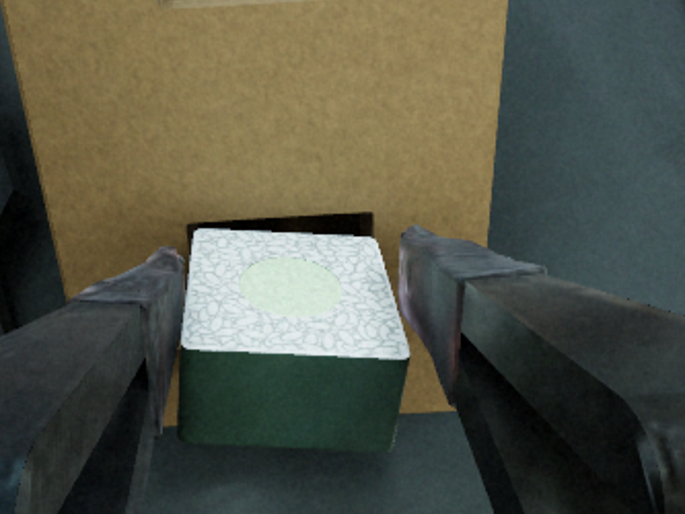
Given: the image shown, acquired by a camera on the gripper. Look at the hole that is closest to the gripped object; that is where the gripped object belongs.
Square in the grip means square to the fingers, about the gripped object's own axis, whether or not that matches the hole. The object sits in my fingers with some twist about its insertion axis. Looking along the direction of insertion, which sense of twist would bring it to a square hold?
Counterclockwise
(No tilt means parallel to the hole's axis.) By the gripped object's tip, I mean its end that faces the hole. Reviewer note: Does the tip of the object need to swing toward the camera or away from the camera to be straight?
The tip needs to swing 3° toward the camera.
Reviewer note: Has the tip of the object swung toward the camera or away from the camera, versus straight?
The tip has swung 3° away from the camera.
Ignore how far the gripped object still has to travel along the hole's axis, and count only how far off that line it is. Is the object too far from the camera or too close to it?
Too far from the camera, by 1.6 mm.
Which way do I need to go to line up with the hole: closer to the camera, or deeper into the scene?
Closer to the camera.
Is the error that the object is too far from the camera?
Yes
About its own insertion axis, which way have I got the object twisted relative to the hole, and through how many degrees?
Clockwise, through 8 degrees.
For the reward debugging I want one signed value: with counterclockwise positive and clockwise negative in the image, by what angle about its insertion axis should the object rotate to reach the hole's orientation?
8°
